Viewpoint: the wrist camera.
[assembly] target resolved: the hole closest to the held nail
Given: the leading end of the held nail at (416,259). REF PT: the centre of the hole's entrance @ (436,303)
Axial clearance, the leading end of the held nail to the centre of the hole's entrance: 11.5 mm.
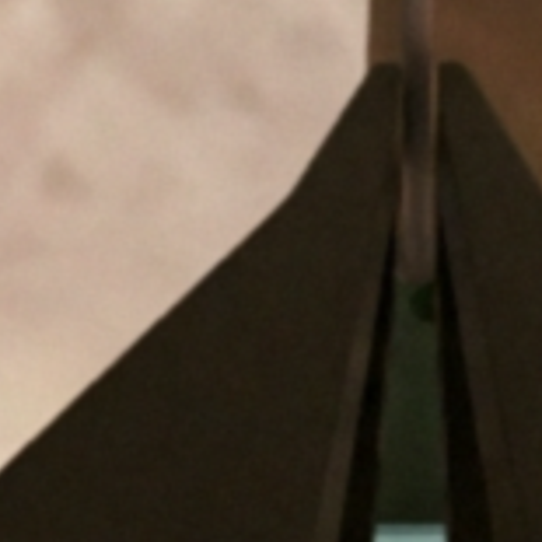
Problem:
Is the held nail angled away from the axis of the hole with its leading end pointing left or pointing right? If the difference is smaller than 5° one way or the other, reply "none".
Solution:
none
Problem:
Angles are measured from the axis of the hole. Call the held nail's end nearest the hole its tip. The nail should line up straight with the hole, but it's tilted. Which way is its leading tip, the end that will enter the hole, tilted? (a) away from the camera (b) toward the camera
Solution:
a
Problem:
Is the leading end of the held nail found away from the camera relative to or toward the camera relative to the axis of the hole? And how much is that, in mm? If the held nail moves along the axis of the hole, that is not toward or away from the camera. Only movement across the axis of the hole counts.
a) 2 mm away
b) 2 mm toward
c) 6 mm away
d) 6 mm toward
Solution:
d
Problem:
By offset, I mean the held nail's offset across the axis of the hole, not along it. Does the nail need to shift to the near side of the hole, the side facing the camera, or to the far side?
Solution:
far
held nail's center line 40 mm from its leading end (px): (416,39)
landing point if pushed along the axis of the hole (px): (415,334)
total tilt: 19.3°
